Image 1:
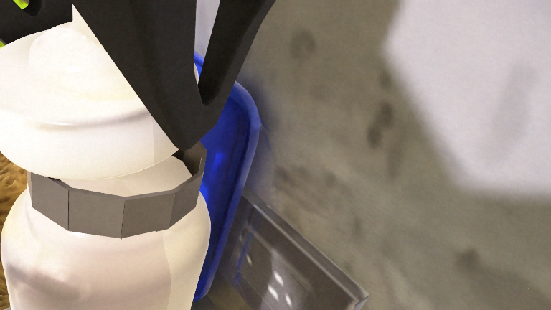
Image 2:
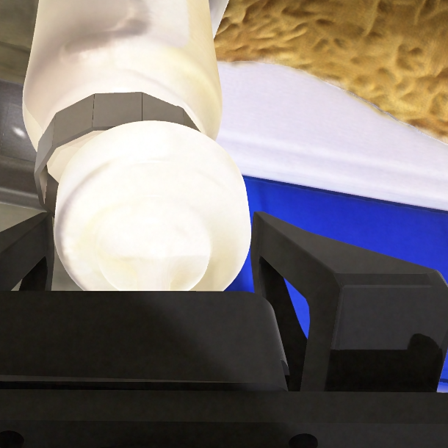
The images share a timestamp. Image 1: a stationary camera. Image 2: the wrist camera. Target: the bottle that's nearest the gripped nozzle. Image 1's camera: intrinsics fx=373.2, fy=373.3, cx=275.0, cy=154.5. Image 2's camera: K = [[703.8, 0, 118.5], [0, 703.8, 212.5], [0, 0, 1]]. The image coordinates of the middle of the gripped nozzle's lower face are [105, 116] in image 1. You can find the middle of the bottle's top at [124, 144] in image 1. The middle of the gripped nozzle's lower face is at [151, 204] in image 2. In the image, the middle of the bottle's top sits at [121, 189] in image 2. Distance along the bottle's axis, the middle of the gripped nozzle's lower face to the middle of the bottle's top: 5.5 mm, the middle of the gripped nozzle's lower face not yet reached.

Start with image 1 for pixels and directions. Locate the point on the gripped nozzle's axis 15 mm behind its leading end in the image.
[100, 71]
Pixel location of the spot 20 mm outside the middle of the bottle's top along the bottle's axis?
[130, 83]
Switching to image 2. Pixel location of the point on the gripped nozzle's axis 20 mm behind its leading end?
[152, 252]
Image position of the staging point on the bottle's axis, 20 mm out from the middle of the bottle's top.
[119, 244]
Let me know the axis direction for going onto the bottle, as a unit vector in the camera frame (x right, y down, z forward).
[0.02, -0.76, 0.65]
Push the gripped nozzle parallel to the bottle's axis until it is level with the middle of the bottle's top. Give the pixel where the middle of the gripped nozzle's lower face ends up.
[151, 190]
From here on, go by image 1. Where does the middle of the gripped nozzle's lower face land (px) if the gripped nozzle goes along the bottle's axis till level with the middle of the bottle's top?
[104, 131]
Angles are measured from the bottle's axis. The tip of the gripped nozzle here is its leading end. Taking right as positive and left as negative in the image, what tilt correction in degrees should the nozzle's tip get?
-7°
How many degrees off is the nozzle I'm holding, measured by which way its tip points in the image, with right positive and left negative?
7°
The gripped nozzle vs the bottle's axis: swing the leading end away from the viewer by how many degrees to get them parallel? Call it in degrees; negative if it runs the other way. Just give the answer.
-8
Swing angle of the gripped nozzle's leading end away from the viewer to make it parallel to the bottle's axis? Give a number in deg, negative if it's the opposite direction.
-8
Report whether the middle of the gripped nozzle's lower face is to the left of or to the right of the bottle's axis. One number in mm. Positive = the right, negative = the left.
-6.1
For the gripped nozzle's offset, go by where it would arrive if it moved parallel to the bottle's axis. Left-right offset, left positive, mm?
6.1 mm
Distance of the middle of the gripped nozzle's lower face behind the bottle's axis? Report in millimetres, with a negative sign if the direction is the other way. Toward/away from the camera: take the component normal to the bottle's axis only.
6.4
